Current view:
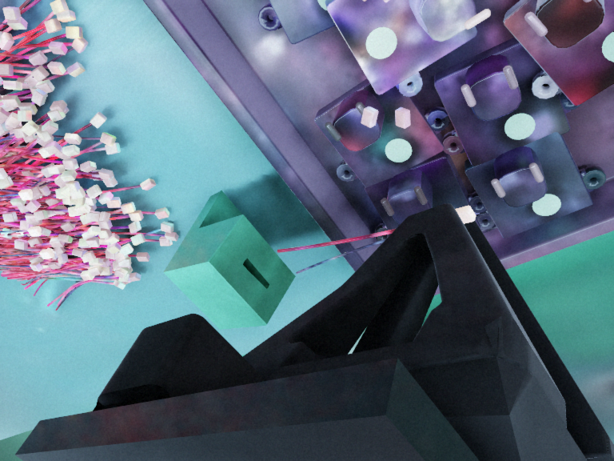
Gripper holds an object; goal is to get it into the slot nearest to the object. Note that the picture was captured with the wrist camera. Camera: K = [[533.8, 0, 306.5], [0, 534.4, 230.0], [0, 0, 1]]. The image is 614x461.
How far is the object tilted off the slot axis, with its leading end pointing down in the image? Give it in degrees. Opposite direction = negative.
2
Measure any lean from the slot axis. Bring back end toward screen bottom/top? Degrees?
Toward screen bottom, 2°
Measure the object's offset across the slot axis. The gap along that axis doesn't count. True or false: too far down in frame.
False
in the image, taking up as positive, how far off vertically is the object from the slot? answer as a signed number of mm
+2.3 mm
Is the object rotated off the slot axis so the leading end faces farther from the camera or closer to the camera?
Closer
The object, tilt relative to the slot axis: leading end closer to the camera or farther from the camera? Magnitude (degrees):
Closer, 3°
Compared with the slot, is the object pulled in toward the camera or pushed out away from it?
Pushed out
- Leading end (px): (287,262)
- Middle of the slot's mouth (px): (256,274)
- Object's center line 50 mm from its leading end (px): (403,232)
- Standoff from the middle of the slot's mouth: 15.7 mm
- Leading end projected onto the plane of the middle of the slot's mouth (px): (259,267)
